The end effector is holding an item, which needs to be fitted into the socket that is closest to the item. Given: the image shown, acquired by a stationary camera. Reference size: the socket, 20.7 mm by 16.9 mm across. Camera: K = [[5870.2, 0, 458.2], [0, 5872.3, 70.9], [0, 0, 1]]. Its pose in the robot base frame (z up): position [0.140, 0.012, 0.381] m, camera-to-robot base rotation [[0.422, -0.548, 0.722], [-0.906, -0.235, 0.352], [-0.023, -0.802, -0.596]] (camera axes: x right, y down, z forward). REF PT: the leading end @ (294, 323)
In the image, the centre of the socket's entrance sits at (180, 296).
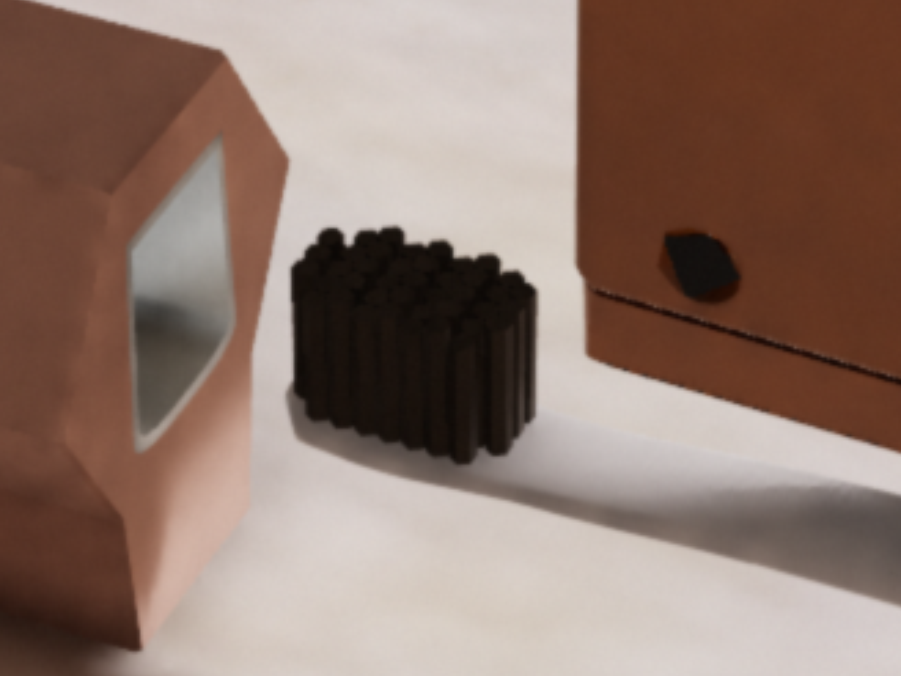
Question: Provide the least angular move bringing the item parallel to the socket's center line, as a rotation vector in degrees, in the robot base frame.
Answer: [0, 0, 0]

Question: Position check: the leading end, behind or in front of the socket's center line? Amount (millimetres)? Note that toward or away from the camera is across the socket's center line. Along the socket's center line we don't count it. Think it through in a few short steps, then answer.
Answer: Leading end at (294, 323), socket at (180, 296)
Gap along the axis ≈ 12.0 mm
Pushed straight in, it lands at (165, 287)
Its miss has a component of 17.4 px toward the viewer
Scale that way ≈ 4.6 px/mm
Offset = 17.4 / 4.6 = 3.8 mm
Answer: In front, 3.8 mm

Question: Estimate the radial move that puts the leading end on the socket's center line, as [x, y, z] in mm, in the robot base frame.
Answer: [2.5, 0.0, -2.9]

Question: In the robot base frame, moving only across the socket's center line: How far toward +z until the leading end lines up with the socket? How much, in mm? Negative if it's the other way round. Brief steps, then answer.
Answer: Move toward the bottom of the picture ≈ 0.4 mm, along [-0.68, 0.00, -0.74]
Move away from the viewer ≈ 3.8 mm, along [0.74, 0.00, -0.68]
z: 0.4 × -0.74 + 3.8 × -0.68 = -2.9 mm
Answer: -2.9

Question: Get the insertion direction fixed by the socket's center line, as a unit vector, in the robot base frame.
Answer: [0.00, 1.00, 0.00]
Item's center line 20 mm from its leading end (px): (513, 387)
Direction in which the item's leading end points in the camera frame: [-0.90, -0.25, 0.35]
